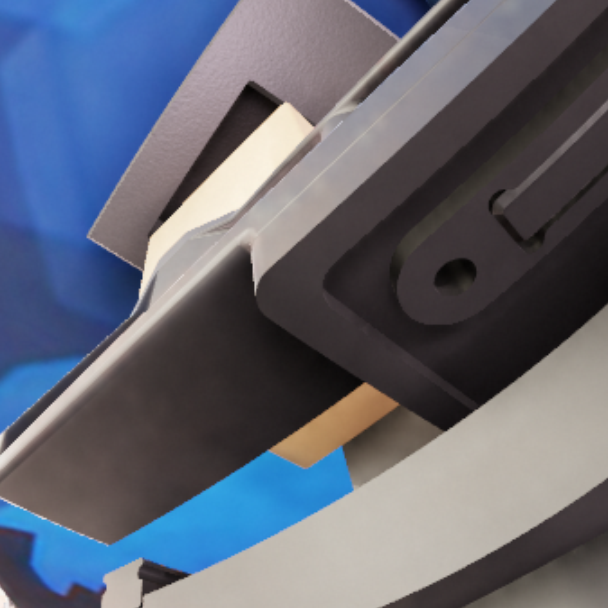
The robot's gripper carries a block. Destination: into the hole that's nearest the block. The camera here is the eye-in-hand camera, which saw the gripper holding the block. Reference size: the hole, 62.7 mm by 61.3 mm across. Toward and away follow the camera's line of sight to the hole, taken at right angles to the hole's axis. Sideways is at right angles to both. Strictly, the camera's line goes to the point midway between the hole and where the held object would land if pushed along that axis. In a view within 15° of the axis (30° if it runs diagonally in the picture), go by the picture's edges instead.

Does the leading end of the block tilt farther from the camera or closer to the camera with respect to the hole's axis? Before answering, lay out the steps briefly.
Leading end at [282, 230]
10 mm back along its center line: [286, 246]
If it were straight, that would be at [287, 239]
The difference has a component of 6.3 px farther from the camera
At about 3.2 px/mm, that's 6.3 / 3.2 = 2.0 mm
Its back end leans asin(2.0 / 10) = 12° that way, so its leading end points closer to the camera
Final answer: closer

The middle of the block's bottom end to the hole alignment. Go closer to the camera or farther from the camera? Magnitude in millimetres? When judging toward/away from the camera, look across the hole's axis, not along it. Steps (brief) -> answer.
Leading end at [282, 230], hole at [273, 208]
Gap along the axis ≈ 13.8 mm
Pushed straight in, it lands at [276, 220]
Its miss has a component of 11.8 px farther from the camera
Scale that way ≈ 2.87 px/mm
Offset = 11.8 / 2.87 = 4.1 mm
Final answer: closer, 4.1 mm

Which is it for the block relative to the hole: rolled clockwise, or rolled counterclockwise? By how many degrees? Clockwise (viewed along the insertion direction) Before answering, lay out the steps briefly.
Across its leading end, its midline runs from [218, 289] to [352, 165]
Matched to the hole, that would run from [229, 296] to [341, 156]
So it's rolled about 9° clockwise
Final answer: clockwise, 9 deg

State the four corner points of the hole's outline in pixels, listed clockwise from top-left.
[250, 78], [395, 181], [294, 324], [146, 237]

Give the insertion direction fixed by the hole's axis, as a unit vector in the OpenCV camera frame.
[-0.15, -0.20, 0.97]

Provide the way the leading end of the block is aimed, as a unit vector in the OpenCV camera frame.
[-0.12, -0.43, 0.89]

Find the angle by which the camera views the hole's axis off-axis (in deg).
14 deg
